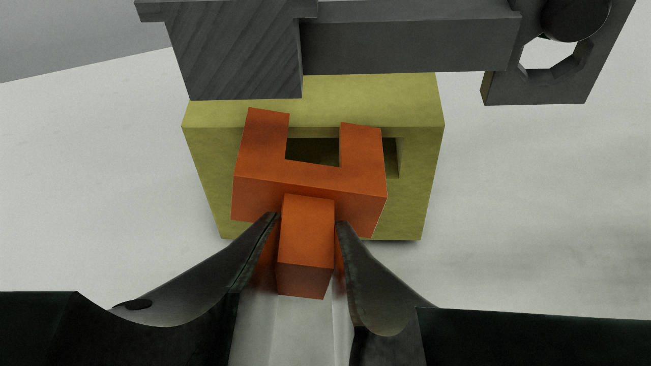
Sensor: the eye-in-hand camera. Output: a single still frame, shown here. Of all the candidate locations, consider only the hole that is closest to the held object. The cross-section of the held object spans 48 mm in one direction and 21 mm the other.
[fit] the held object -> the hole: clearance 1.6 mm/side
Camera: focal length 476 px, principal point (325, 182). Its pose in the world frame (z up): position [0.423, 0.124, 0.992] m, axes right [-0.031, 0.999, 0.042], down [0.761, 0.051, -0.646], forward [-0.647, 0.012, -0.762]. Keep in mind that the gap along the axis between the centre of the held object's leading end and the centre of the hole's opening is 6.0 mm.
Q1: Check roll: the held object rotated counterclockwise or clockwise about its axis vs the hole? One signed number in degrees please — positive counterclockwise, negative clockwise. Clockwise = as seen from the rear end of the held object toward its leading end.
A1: -12
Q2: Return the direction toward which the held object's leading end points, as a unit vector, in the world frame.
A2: [-1.00, -0.01, -0.09]
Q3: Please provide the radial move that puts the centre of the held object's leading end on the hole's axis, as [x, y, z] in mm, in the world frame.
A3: [0.0, 11.1, -16.2]
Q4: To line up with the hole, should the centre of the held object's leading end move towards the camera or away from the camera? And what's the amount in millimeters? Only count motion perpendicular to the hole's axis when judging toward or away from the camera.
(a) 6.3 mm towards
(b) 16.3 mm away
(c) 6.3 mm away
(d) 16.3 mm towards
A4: b
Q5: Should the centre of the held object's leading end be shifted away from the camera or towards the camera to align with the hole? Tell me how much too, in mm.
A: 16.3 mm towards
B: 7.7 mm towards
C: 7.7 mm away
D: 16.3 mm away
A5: D
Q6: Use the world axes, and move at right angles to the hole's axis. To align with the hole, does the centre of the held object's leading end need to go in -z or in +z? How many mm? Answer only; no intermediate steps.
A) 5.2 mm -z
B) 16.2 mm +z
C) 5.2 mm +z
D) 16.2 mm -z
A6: D
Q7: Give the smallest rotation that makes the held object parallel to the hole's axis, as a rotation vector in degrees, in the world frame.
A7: [0, 5, -1]
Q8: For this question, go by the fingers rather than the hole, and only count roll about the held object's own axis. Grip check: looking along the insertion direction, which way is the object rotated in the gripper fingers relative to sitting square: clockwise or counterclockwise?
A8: Clockwise
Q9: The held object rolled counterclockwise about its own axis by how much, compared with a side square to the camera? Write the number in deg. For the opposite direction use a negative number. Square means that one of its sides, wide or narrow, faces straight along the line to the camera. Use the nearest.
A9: -7
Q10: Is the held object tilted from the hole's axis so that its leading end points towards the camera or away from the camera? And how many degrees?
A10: 5° away
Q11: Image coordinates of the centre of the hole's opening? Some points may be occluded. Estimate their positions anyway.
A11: (338, 159)
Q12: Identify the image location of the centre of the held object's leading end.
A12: (311, 139)
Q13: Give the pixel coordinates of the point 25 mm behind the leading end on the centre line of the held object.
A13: (308, 187)
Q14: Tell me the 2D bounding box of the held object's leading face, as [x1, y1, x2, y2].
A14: [244, 106, 380, 169]
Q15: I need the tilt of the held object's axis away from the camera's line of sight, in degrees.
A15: 40
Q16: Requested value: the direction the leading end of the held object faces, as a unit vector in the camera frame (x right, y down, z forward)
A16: [0.02, -0.70, 0.71]
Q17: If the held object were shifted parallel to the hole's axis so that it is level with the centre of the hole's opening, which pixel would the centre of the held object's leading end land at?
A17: (311, 128)
